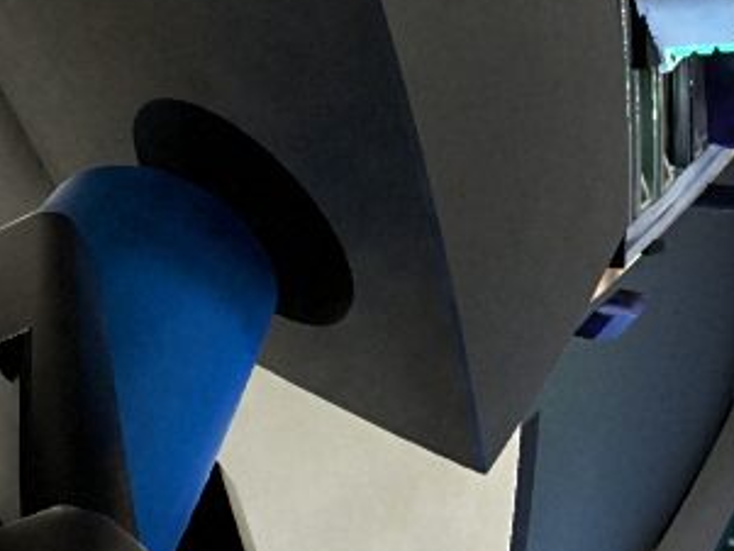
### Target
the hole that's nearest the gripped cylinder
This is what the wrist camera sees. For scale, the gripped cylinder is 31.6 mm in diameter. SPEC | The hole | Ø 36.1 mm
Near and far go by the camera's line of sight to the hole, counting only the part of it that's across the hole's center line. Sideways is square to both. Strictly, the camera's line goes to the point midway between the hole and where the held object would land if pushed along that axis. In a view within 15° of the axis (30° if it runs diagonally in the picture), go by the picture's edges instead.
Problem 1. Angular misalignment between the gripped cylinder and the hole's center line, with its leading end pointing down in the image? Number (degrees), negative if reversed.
-13
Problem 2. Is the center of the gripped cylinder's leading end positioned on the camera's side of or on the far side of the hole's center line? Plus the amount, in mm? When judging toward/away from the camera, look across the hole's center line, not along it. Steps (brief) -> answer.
Leading end at (157, 265), hole at (234, 219)
Gap along the axis ≈ 9.7 mm
Pushed straight in, it lands at (210, 218)
Its miss has a component of 16.7 px away from the camera
Scale that way ≈ 3.17 px/mm
Offset = 16.7 / 3.17 = 5.3 mm
Final answer: 5.3 mm to the far side
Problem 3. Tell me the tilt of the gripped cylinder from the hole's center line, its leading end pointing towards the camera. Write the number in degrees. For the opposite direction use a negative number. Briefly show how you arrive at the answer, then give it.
If it were straight, the gripped cylinder would be seen about 73° from end-on
It's seen about 49° from end-on
Its rear end leans 73 - 49 = 24° towards the camera, so its leading end points away from the camera
Final answer: -24
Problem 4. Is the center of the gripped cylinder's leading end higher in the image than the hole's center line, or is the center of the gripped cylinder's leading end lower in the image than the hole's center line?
Higher
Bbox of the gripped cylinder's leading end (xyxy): [48, 161, 278, 350]
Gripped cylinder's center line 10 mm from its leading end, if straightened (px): (98, 316)
